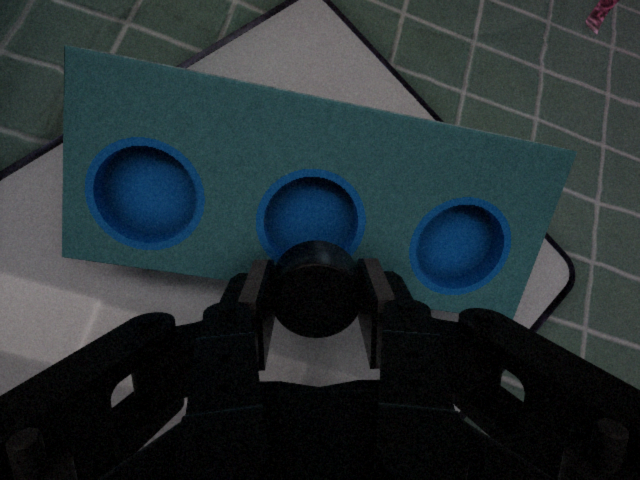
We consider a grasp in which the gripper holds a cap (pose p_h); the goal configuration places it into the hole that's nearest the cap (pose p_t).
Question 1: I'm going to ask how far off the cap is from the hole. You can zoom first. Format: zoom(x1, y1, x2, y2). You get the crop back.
zoom(200, 100, 540, 440)
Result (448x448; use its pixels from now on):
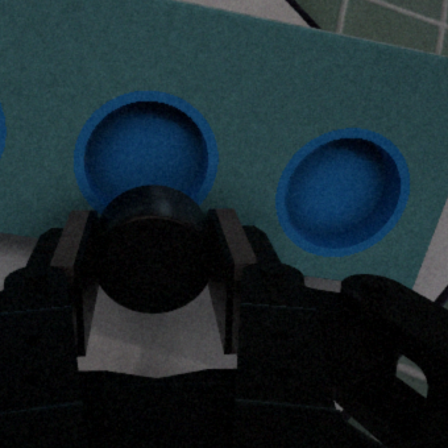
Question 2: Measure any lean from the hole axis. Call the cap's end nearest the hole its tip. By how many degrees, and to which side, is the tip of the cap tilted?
4° to the right
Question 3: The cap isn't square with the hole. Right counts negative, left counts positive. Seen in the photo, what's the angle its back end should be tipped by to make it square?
-4°
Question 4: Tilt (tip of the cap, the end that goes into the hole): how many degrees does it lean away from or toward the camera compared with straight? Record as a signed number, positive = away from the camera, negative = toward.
-4°
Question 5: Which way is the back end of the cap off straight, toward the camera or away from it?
Away from the camera, by 4°.
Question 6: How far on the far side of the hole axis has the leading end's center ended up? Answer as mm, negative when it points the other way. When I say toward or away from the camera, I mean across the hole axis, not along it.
19
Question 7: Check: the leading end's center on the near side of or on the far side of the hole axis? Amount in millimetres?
Far side, 19 mm
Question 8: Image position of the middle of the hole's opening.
(146, 162)
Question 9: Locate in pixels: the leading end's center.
(152, 234)
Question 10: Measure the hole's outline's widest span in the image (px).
125 px
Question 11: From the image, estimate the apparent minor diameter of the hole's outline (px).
118 px
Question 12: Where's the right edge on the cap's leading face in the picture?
(207, 225)
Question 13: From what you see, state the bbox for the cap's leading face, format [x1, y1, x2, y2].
[96, 184, 208, 281]
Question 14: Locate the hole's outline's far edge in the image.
(157, 218)
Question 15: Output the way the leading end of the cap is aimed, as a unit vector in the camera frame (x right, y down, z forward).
[-0.03, -0.42, 0.91]
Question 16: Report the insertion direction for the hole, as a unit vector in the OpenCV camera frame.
[-0.09, -0.34, 0.94]
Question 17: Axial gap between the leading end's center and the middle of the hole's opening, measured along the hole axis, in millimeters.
4 mm
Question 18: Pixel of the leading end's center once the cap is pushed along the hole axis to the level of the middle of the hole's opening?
(151, 228)
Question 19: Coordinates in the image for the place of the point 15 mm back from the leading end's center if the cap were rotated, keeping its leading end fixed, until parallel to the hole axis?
(157, 260)
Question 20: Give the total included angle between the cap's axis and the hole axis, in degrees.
6°
